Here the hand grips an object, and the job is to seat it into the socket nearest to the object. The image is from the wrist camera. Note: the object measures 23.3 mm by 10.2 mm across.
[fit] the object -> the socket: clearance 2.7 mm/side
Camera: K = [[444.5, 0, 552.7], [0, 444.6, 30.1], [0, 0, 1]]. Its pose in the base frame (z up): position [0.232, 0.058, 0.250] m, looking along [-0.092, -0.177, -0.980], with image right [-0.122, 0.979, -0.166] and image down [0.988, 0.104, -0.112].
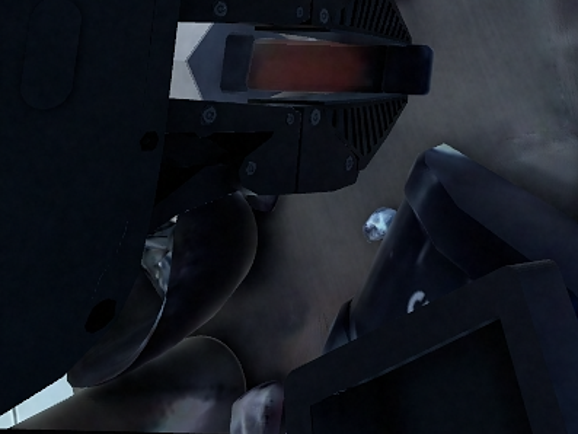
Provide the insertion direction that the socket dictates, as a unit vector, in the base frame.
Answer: [0.07, -1.00, 0.00]
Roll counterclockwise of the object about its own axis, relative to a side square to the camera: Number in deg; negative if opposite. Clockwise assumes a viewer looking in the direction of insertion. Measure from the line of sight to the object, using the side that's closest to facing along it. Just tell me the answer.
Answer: -8
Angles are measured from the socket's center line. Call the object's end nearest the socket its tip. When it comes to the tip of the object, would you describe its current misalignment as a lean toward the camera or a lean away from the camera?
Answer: Toward
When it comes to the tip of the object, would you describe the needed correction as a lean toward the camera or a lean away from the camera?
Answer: Away
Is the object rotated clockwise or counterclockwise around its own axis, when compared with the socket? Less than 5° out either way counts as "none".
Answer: Clockwise
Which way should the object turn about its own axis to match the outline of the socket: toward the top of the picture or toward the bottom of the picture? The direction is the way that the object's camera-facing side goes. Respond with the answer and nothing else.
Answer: Down
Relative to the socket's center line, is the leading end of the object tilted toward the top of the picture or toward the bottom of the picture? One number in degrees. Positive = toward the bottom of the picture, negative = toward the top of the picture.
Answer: +1
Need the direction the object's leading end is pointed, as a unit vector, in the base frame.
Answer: [0.09, -0.99, 0.12]
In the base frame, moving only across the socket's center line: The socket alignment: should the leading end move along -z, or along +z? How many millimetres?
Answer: 0.2 mm +z
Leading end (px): (253, 64)
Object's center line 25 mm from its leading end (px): (306, 65)
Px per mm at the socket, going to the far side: 1.9
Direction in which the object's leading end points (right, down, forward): [-1.00, -0.03, 0.05]
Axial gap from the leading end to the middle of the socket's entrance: 7.7 mm
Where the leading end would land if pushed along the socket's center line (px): (238, 63)
